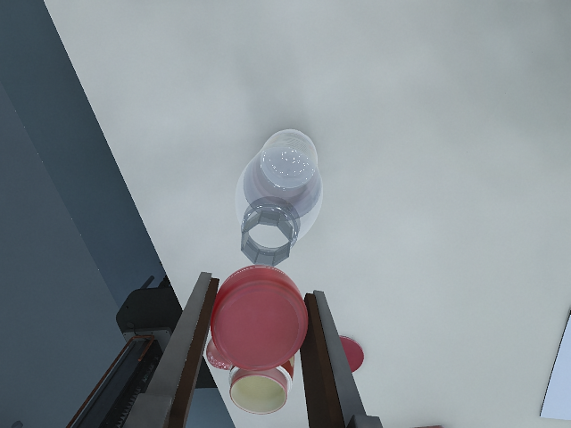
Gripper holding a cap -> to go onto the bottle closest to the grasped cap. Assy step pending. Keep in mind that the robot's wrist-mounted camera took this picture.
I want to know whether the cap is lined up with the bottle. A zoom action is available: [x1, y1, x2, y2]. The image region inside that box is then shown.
[180, 190, 360, 370]
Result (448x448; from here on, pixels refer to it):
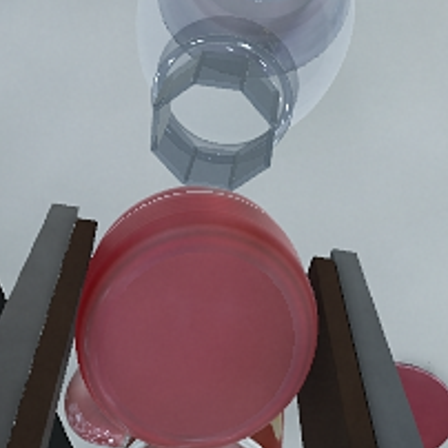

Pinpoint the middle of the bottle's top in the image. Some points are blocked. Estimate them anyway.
(212, 137)

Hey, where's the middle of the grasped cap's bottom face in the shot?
(194, 287)

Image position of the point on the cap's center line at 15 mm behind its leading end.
(198, 333)

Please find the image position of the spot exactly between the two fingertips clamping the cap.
(197, 276)

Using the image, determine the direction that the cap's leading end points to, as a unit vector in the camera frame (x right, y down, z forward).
[-0.14, -0.08, 0.99]

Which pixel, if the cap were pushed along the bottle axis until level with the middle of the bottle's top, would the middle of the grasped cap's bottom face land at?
(226, 149)

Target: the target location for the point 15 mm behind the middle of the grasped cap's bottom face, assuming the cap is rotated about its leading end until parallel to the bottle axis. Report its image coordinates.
(175, 365)

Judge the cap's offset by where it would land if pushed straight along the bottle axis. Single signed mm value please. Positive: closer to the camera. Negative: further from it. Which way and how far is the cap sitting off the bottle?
-2.0

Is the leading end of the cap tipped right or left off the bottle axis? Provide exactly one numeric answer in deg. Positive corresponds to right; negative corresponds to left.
-7

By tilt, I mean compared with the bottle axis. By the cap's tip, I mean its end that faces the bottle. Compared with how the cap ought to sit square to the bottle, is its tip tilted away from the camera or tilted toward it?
Away from the camera

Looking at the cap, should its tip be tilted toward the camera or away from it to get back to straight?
toward

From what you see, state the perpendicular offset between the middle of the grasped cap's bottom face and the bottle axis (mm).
3.9 mm
